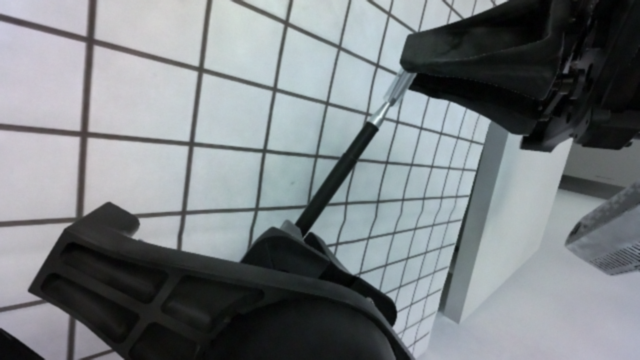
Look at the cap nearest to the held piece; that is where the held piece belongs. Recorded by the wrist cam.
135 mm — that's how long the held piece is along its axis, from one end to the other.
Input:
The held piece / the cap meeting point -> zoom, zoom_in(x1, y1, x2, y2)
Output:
zoom_in(350, 60, 450, 160)
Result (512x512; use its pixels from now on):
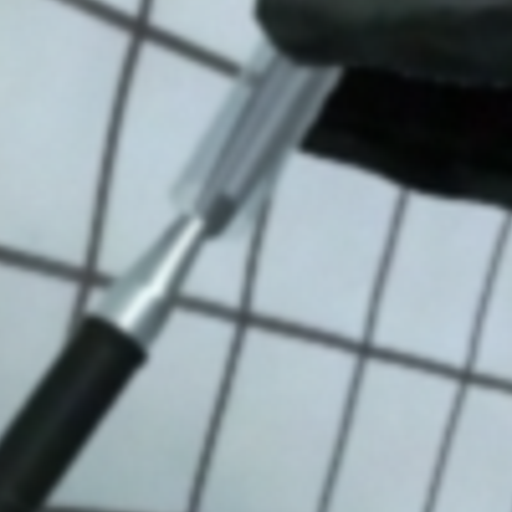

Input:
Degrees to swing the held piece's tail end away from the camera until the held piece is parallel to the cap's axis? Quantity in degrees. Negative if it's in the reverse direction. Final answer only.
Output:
-11

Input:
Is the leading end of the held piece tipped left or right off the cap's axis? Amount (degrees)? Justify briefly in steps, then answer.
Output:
Leading end at [196, 220]
30 mm back along its center line: [38, 447]
If it were straight, that would be at [63, 447]
The difference has a component of 22.2 px left
At about 9.38 px/mm, that's 22.2 / 9.38 = 2.4 mm
Its tail end leans asin(2.4 / 30) = 5° that way, so its leading end points right
Final answer: Right, 5 degrees
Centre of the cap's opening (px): [209, 211]
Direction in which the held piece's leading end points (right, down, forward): [0.57, -0.82, 0.00]
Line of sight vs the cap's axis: 61 degrees
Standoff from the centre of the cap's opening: 2.8 mm
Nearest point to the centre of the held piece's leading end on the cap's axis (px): [197, 231]
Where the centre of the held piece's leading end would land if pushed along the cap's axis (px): [208, 200]
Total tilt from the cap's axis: 12 degrees
